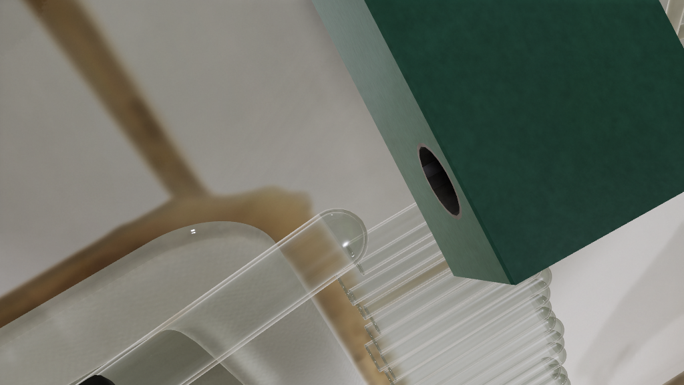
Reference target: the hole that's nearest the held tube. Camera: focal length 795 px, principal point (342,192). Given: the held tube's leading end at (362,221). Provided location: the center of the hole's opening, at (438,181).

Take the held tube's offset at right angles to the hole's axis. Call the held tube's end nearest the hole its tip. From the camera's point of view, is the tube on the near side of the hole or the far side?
The far side.

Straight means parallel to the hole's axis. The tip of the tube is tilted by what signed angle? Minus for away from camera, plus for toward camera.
+4.4°

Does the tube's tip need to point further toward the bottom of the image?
Yes

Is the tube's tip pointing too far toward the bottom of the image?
No
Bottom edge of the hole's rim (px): (457,215)
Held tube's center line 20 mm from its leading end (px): (270,286)
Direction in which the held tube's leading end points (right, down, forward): [0.82, -0.57, 0.07]
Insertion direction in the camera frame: [0.88, -0.45, 0.14]
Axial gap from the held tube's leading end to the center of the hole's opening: 15.0 mm
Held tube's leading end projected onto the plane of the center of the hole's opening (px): (435,183)
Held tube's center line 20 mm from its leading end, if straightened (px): (263,273)
